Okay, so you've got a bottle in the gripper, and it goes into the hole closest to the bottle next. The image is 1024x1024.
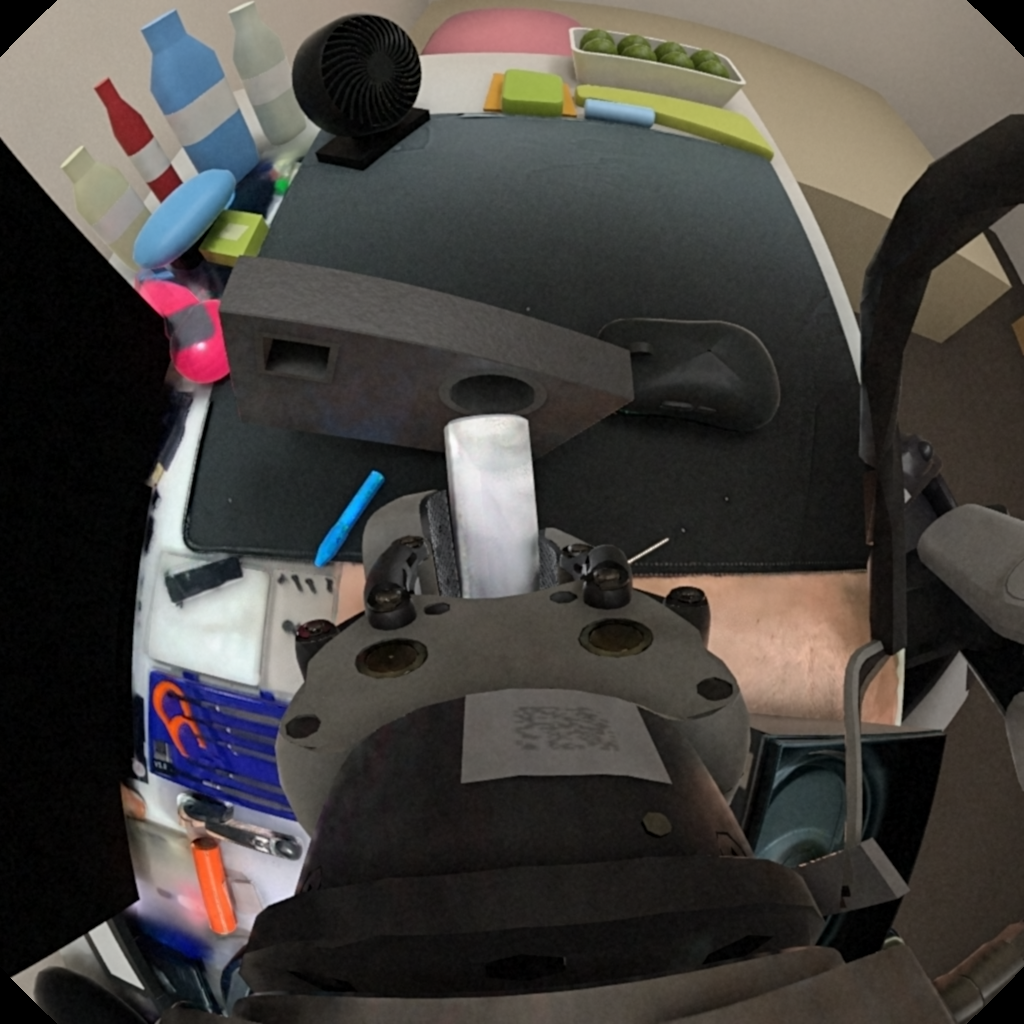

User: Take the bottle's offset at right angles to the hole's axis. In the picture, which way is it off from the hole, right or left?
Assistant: left
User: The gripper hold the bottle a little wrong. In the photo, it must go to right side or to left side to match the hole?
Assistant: Right side
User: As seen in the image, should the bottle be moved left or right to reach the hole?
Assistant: Right
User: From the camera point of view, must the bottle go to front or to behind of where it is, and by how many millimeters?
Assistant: To front, 2 mm
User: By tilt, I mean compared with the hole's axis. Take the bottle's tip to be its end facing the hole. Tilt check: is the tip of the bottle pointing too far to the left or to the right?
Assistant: left
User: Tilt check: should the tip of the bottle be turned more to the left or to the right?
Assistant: right
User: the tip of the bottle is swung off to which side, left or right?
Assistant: left
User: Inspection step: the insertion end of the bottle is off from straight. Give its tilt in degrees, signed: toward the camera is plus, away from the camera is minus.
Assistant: 13.8°
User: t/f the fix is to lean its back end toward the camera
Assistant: true
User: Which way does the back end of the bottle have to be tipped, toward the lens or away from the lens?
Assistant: Toward the lens
